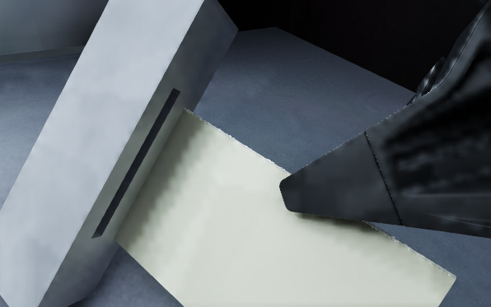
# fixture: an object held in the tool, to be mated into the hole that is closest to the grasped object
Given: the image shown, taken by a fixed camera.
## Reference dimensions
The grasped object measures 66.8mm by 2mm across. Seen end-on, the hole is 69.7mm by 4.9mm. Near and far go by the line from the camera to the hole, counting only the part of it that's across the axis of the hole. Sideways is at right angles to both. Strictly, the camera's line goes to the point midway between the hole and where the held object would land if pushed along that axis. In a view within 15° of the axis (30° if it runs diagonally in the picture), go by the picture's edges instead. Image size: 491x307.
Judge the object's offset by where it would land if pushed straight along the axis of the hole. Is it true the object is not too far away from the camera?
No
